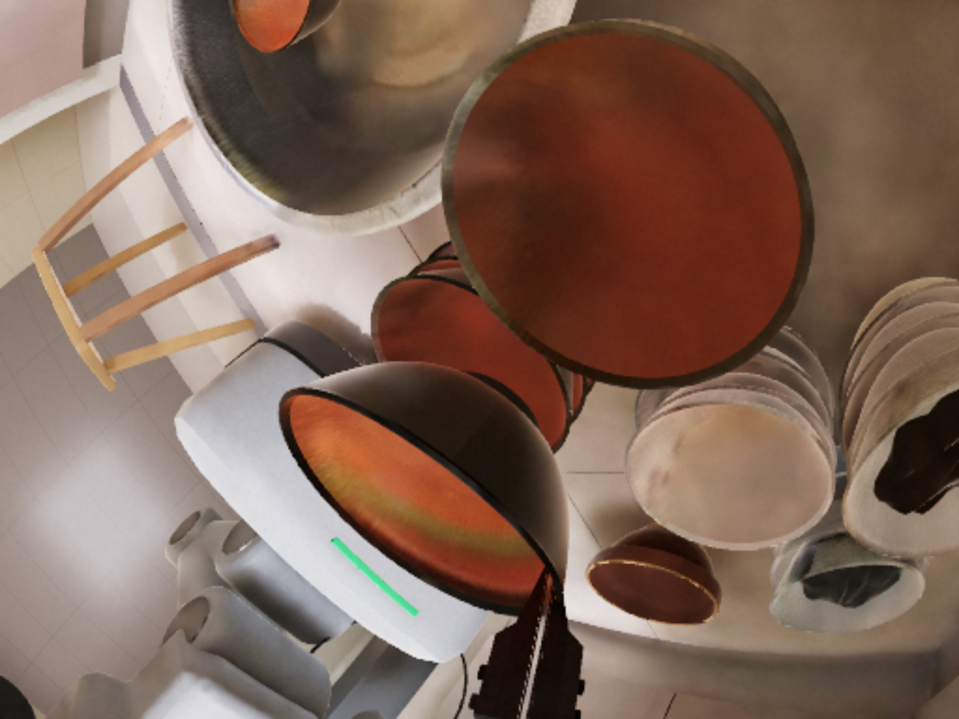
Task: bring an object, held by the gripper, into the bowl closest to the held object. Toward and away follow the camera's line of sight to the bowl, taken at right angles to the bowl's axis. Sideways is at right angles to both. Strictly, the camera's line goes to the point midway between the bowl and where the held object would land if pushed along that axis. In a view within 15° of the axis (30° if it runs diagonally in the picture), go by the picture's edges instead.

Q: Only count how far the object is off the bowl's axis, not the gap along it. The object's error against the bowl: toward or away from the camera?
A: Toward
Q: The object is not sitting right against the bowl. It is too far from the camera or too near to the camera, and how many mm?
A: Too near to the camera, by 27 mm.
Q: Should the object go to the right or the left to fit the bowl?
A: It should go to the left.
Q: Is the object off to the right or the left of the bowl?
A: It's off to the right.
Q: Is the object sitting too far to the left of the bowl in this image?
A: No
